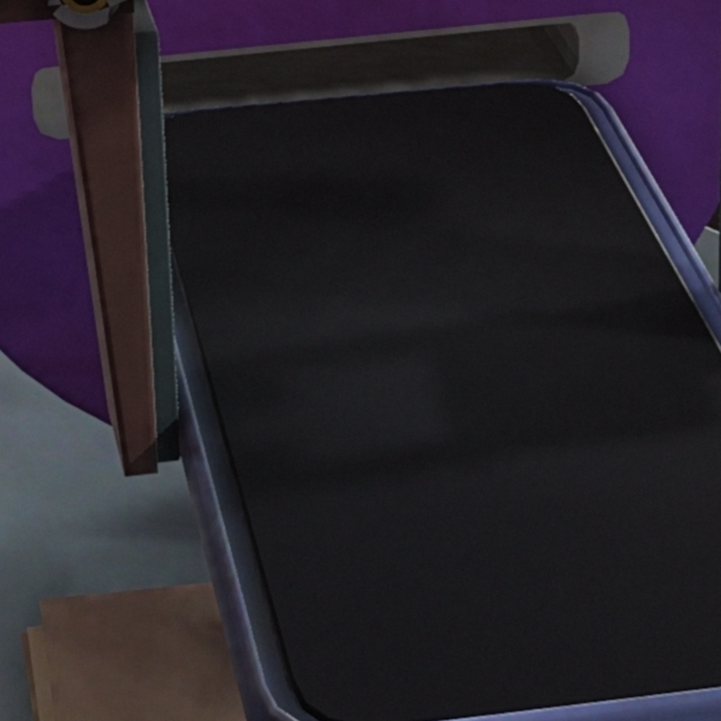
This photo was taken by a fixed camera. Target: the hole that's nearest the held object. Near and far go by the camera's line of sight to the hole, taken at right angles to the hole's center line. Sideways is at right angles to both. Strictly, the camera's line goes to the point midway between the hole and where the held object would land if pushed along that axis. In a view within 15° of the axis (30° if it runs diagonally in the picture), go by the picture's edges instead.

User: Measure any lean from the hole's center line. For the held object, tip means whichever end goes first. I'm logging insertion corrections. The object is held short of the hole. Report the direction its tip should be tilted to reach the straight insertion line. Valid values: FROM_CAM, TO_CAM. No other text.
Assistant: FROM_CAM
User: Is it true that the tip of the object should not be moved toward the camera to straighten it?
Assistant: Yes
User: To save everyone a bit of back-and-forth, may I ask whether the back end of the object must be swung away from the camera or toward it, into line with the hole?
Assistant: Toward
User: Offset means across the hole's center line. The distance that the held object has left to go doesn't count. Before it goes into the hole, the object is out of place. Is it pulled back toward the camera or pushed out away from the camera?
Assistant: Pushed out
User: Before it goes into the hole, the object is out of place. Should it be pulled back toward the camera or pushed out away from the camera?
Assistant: Pulled back
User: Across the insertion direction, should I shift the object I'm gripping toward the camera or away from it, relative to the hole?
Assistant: I should shift it toward the camera.
